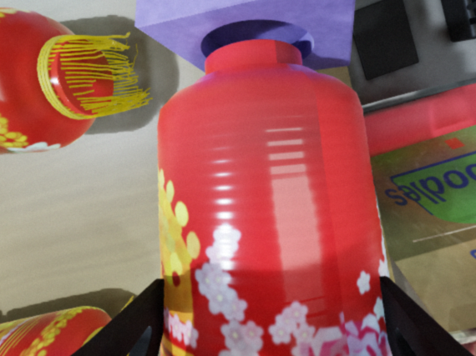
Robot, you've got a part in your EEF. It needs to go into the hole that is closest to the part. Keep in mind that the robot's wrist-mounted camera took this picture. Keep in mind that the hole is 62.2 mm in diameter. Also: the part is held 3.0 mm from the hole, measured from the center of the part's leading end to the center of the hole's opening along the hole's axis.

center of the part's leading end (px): (253, 61)
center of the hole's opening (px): (257, 50)
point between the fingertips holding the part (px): (268, 288)
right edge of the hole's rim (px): (313, 49)
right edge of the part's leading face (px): (301, 57)
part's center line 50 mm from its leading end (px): (260, 146)
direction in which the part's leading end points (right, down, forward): [-0.08, -0.98, 0.17]
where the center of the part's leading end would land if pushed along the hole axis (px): (253, 57)
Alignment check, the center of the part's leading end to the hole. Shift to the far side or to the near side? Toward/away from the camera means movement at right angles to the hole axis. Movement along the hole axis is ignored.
near side
